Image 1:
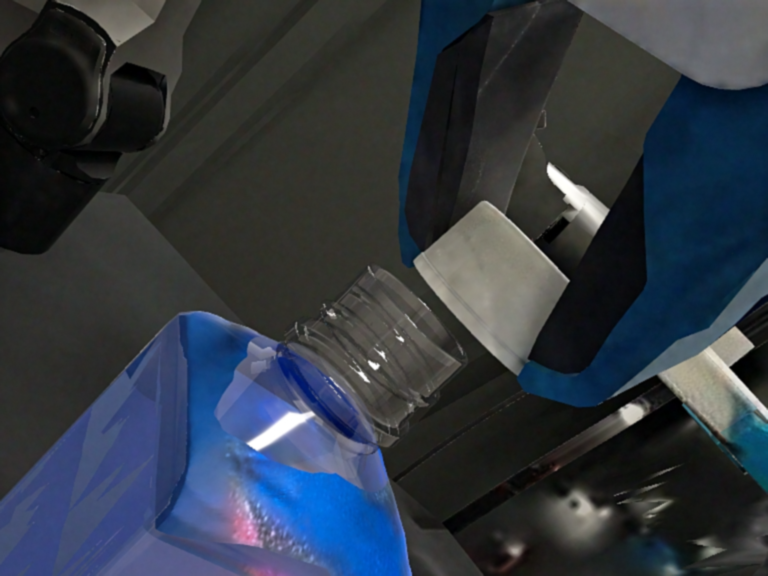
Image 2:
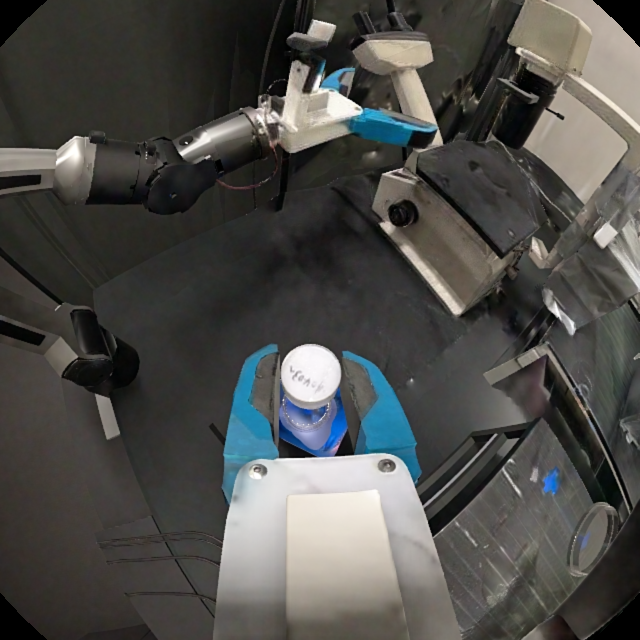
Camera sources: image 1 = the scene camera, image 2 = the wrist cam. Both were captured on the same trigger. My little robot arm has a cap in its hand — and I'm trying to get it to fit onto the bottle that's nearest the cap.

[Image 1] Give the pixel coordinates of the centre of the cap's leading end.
(468, 318)

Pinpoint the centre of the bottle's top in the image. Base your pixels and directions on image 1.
(419, 310)

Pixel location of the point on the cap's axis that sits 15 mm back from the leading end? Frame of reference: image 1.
(512, 277)

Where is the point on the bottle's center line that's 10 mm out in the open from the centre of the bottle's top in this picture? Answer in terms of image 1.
(449, 281)

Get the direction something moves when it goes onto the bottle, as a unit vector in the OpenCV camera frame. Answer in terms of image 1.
[-0.70, 0.69, 0.17]

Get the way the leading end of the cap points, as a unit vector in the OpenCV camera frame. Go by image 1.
[-0.71, 0.69, 0.15]

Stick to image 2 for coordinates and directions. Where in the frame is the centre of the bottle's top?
(305, 403)

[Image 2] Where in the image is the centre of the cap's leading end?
(310, 380)

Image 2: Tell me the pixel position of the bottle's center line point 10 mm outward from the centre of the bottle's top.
(305, 401)

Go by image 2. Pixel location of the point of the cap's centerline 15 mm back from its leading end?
(310, 375)

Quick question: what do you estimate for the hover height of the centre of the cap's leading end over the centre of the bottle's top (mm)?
5.8

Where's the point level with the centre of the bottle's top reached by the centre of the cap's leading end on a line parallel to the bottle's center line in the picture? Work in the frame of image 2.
(310, 382)

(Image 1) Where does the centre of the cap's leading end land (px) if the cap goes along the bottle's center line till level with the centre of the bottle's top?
(452, 333)

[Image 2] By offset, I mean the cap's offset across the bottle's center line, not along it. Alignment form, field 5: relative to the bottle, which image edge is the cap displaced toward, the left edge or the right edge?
Right edge

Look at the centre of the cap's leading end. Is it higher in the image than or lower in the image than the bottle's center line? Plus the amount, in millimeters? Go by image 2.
15.3 mm higher

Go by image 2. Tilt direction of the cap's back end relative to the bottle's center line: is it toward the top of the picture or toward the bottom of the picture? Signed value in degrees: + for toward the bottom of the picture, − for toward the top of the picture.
-1.2

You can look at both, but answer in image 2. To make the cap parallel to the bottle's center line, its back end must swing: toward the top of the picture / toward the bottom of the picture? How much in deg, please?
1.2 deg down

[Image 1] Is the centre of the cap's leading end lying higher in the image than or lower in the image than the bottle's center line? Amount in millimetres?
9.7 mm lower
